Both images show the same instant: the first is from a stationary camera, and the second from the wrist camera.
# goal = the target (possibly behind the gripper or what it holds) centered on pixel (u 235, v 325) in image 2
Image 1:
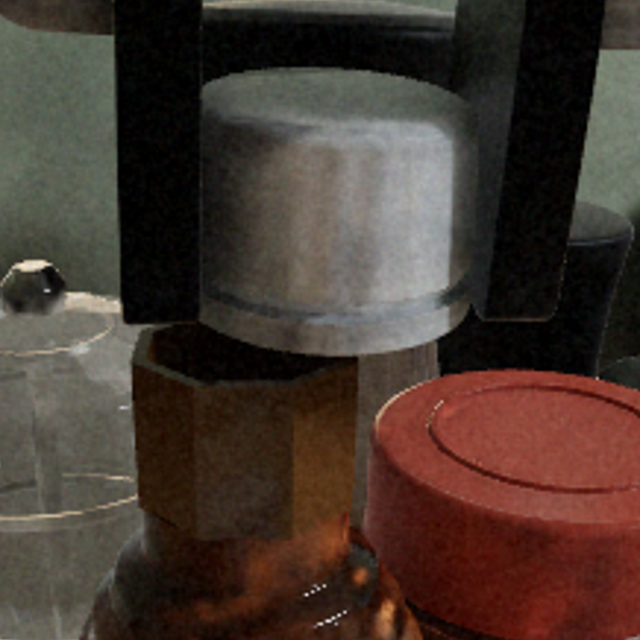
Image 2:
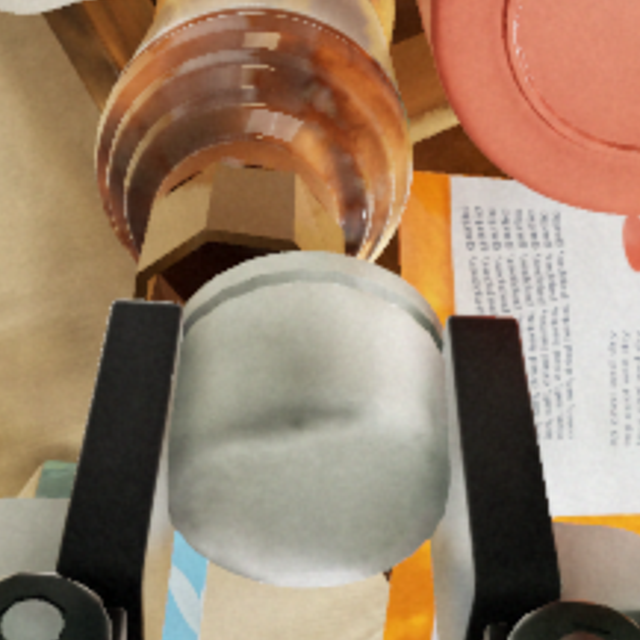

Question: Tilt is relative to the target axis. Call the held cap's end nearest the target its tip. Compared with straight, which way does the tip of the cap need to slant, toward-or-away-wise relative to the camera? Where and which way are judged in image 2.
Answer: Away from the camera
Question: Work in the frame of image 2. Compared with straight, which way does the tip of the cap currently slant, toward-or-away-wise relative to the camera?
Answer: Toward the camera
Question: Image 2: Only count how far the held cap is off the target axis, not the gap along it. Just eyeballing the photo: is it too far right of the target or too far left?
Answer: It's too far right.
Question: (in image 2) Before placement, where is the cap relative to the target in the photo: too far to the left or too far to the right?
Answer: It's too far to the right.
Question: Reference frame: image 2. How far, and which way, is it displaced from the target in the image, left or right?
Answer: 7.9 mm right
